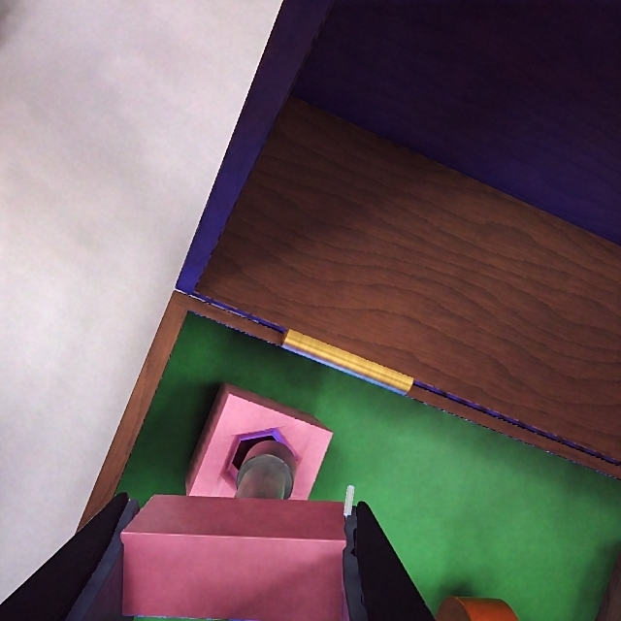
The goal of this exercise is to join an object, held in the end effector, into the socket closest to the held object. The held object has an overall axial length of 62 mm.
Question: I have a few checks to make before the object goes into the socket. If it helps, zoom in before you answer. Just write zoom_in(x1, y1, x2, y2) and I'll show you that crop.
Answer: zoom_in(190, 380, 370, 560)
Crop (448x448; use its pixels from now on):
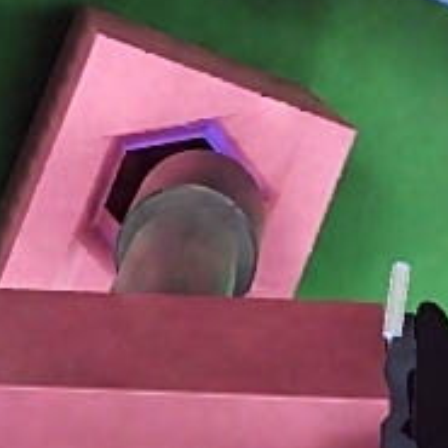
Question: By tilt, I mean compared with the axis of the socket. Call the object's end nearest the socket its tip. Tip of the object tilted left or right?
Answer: Right
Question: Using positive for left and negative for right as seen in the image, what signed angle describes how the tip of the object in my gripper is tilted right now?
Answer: -12°
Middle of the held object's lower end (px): (200, 214)
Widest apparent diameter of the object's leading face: 132 px
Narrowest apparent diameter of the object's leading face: 129 px
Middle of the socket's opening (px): (177, 215)
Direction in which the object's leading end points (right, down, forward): [0.03, -0.03, 1.00]
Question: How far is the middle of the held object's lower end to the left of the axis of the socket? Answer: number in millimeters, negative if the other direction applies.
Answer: -1.0
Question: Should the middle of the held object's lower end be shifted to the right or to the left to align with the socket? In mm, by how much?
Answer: Left, 1.0 mm
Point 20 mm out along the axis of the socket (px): (206, 271)
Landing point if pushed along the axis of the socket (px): (187, 192)
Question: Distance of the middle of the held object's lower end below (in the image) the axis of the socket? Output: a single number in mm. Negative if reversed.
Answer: -2.1
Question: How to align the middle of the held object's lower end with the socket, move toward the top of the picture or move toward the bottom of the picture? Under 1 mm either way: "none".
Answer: Down
